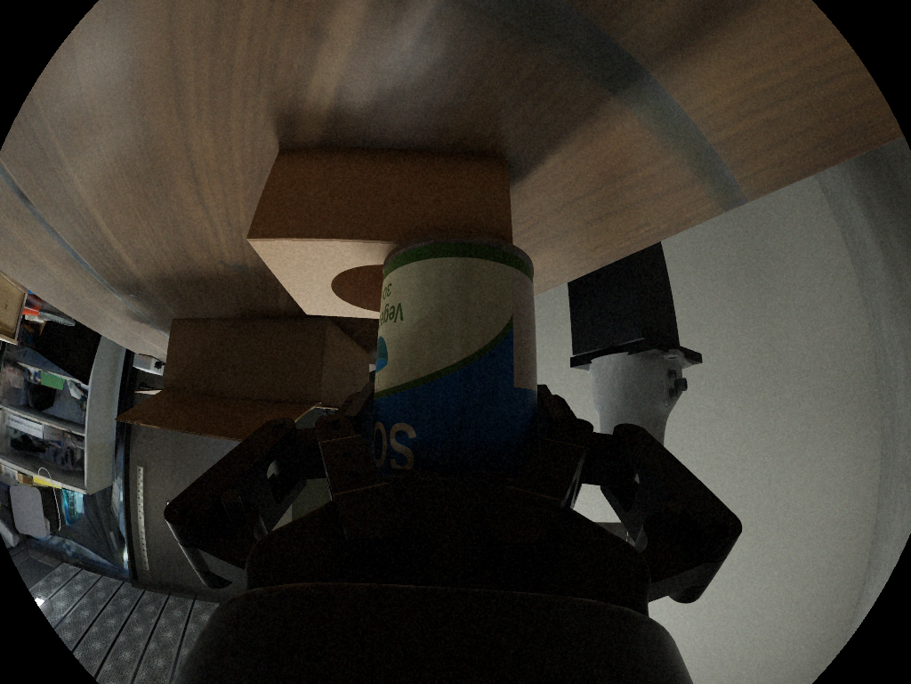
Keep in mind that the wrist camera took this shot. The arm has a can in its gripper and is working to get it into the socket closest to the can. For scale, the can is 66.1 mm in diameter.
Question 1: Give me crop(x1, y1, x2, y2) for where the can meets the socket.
crop(190, 90, 680, 580)
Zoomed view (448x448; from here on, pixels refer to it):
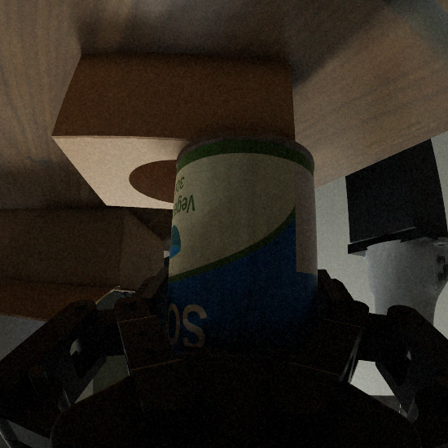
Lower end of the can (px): (245, 166)
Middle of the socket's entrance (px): (186, 186)
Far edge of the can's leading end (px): (238, 190)
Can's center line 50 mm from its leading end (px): (243, 270)
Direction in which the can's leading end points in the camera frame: [0.02, -0.97, 0.24]
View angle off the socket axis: 68 deg

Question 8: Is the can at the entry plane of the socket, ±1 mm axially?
Yes
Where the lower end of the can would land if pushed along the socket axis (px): (245, 164)
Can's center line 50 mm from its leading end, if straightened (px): (242, 270)

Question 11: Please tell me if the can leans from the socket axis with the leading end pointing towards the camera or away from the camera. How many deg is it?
Towards, 1 deg

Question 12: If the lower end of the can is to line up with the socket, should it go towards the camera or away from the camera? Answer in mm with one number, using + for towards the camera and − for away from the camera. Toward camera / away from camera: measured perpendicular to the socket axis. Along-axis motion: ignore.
-32.8

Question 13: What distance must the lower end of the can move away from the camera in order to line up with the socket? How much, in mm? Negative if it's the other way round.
+32.8
